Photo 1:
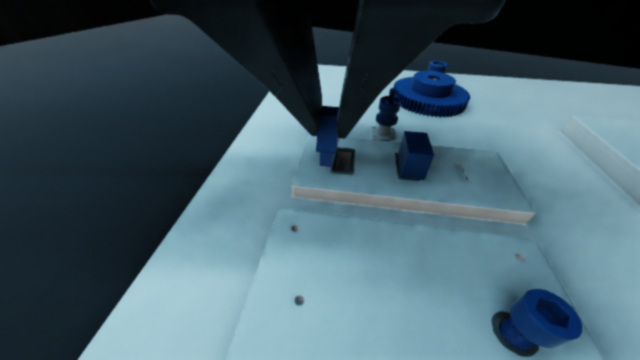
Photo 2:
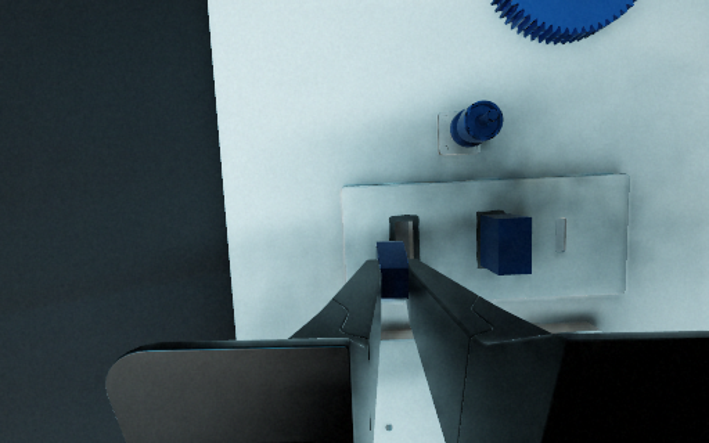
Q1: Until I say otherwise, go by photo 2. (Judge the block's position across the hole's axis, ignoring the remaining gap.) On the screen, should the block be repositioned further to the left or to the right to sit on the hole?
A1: It should be repositioned further to the right.
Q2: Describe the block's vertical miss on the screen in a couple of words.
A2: Too far down
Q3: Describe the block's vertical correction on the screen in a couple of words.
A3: Move it up
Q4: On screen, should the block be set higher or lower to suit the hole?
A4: higher
